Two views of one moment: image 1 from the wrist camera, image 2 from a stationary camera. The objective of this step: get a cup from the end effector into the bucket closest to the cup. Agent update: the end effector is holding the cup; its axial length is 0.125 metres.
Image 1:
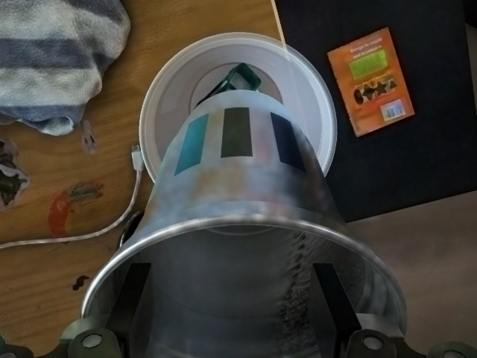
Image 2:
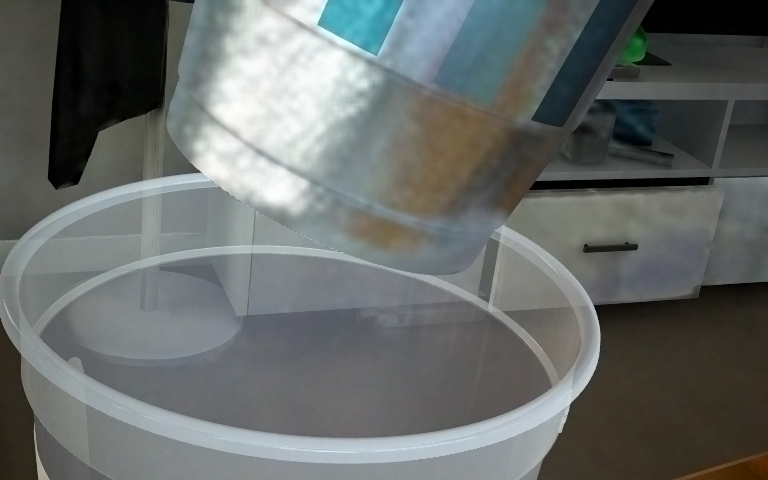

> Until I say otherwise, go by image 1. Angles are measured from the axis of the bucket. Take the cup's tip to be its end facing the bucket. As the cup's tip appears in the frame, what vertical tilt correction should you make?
Tip tilted down

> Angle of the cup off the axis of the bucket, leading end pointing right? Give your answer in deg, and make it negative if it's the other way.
0

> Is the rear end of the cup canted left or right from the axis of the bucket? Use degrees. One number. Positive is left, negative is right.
0

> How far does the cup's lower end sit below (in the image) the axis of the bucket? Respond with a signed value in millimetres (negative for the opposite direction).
1.4

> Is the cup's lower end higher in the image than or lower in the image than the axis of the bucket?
lower
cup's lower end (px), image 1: [239, 144]
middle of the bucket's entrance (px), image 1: [238, 136]
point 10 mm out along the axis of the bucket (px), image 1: [238, 139]
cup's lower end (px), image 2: [322, 189]
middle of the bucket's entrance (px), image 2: [307, 276]
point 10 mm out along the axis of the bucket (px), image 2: [312, 230]
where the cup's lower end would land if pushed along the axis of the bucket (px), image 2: [313, 275]
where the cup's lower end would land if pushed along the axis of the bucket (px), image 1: [239, 138]

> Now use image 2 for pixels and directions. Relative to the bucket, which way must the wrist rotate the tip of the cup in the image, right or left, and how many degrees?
Right, 18 degrees

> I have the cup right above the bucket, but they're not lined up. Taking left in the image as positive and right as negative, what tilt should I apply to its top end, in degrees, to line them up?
18°
